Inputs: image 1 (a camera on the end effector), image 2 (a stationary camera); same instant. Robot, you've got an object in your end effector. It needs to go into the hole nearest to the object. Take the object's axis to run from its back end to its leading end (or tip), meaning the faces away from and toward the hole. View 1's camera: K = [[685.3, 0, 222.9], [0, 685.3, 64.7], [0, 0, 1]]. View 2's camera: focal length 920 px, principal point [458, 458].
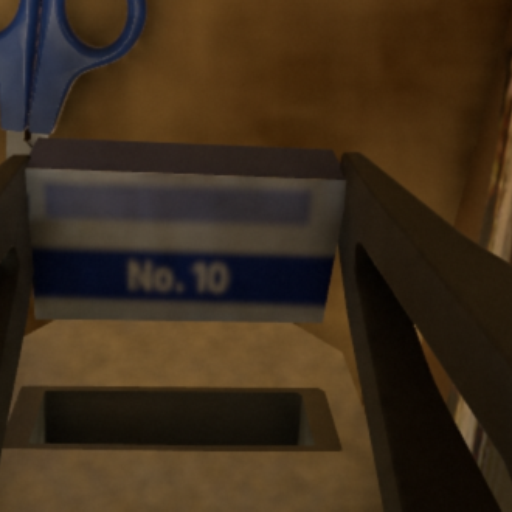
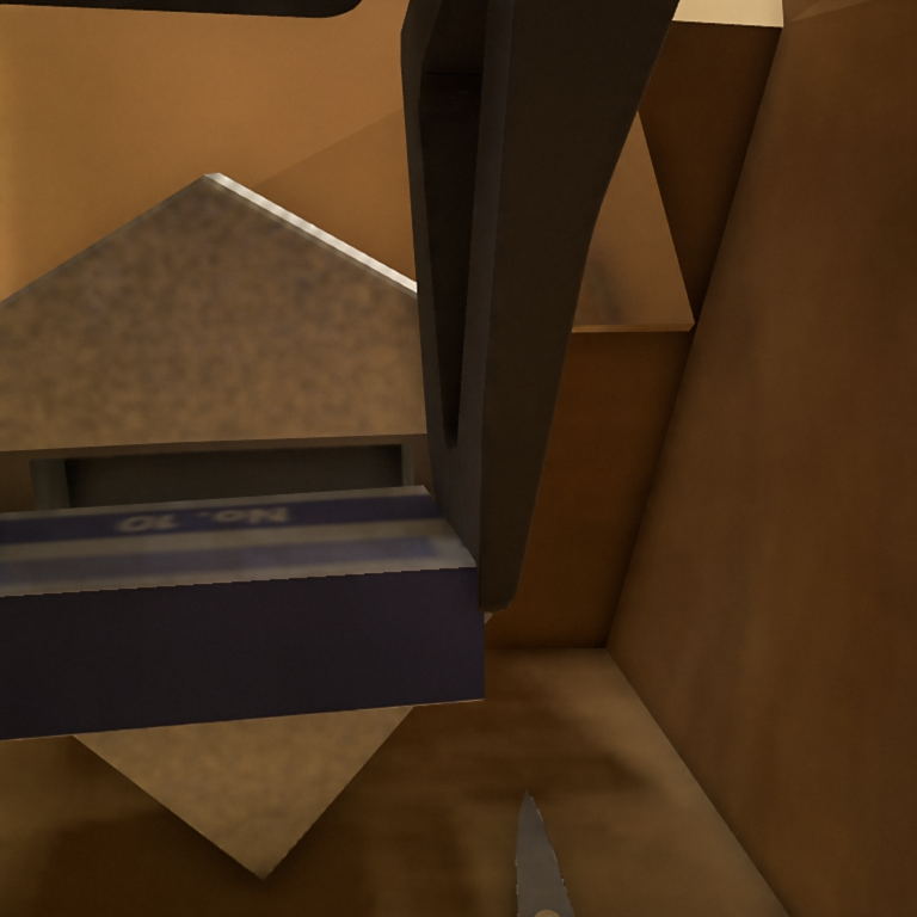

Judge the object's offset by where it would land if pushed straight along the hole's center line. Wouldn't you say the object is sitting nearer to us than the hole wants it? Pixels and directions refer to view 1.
Yes
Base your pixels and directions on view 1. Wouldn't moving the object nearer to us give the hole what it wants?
No
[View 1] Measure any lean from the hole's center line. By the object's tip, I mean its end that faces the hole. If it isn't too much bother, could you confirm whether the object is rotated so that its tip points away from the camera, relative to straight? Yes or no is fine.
Yes
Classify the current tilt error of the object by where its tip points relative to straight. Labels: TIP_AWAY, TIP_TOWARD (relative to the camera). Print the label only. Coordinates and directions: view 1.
TIP_AWAY
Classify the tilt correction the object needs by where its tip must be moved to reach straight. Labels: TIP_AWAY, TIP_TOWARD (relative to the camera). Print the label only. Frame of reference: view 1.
TIP_TOWARD
